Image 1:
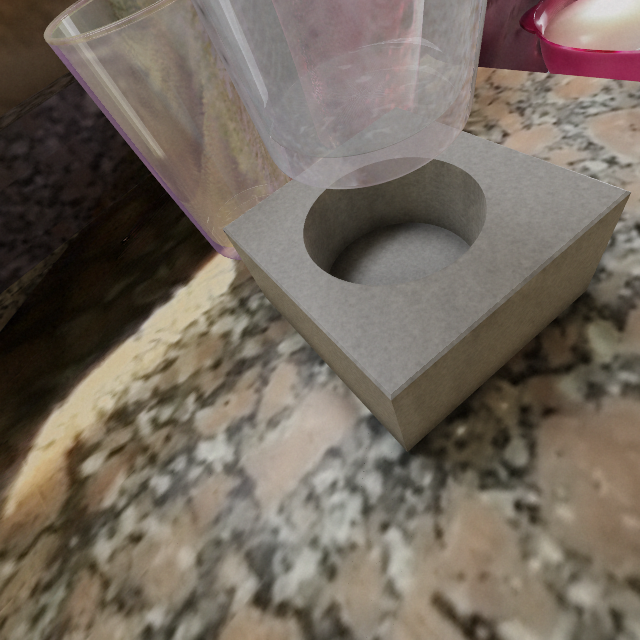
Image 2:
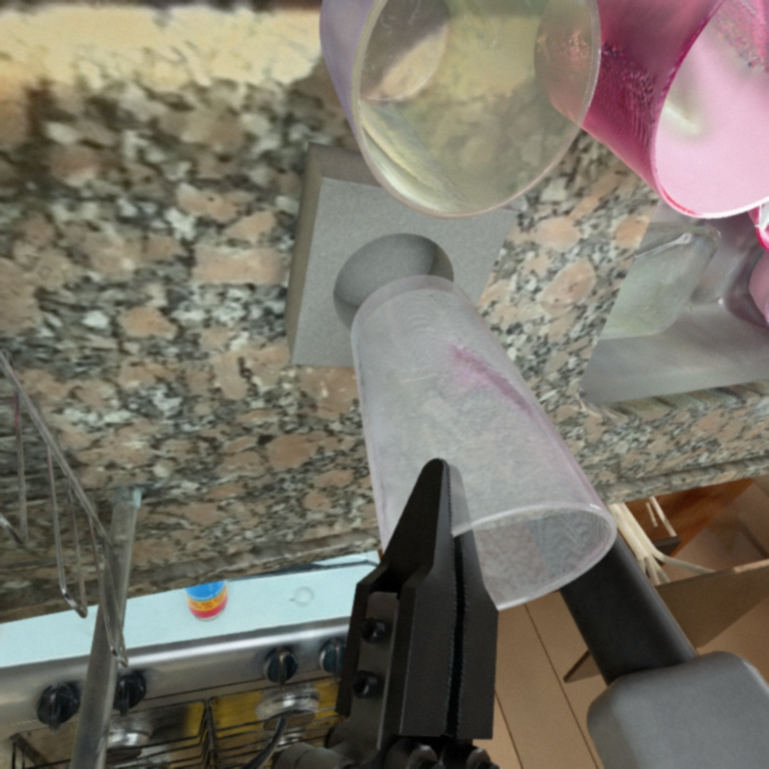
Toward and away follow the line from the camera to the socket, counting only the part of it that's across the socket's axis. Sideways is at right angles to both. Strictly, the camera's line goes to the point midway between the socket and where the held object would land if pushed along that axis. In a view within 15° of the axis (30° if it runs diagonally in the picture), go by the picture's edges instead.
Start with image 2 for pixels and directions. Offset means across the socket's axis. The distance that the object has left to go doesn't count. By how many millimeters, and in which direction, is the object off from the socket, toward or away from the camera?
2.6 mm toward the camera
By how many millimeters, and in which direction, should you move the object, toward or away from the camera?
2.6 mm away from the camera
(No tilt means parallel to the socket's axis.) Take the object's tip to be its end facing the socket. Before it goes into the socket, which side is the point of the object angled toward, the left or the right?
It's angled toward the right.
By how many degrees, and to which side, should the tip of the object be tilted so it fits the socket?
3° to the left
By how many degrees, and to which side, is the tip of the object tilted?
3° to the right
